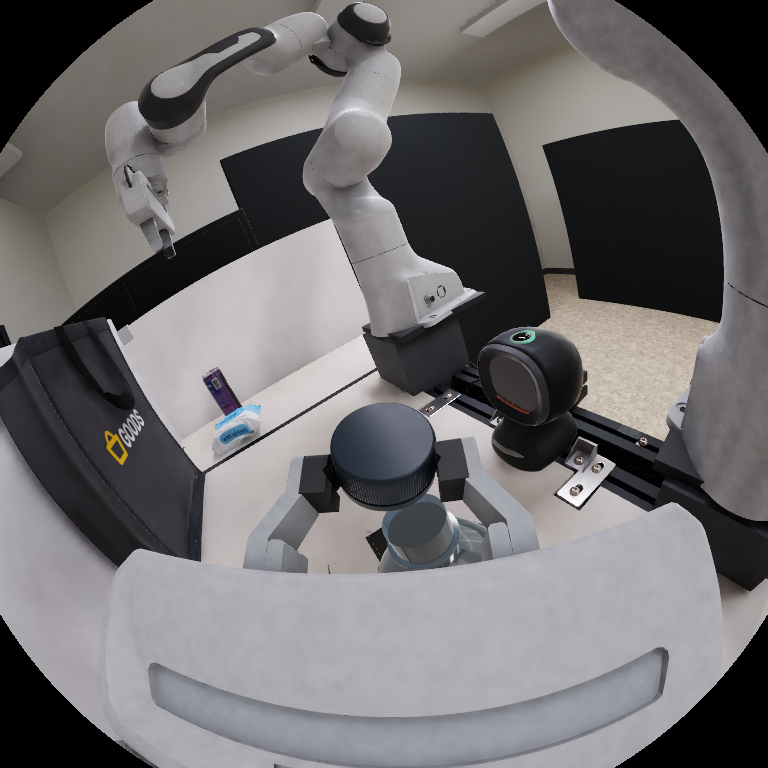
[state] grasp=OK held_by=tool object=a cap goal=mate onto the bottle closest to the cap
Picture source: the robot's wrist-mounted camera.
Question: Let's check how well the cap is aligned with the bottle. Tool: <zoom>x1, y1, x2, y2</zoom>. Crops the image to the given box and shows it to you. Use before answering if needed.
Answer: <zoom>300, 390, 510, 600</zoom>
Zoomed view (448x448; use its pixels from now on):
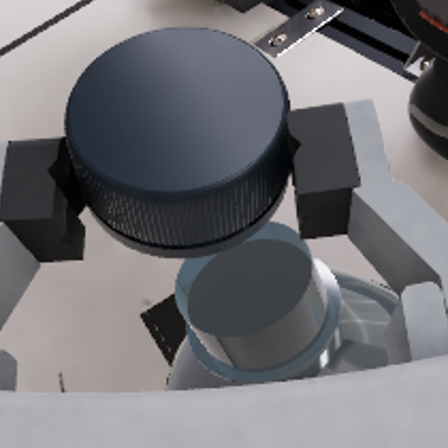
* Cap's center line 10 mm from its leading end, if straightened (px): [165, 129]
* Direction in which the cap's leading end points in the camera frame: [0.09, 0.78, 0.62]
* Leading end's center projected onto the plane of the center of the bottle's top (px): [245, 280]
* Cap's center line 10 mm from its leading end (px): [179, 134]
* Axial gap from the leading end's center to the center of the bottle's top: 38.6 mm
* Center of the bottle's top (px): [242, 275]

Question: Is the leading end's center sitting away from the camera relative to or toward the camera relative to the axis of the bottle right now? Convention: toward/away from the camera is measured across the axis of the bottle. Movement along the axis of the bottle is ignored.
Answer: Toward
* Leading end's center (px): [184, 167]

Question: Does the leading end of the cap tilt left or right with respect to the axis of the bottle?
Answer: Left

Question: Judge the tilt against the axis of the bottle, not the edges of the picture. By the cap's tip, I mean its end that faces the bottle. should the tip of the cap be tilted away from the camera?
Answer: no
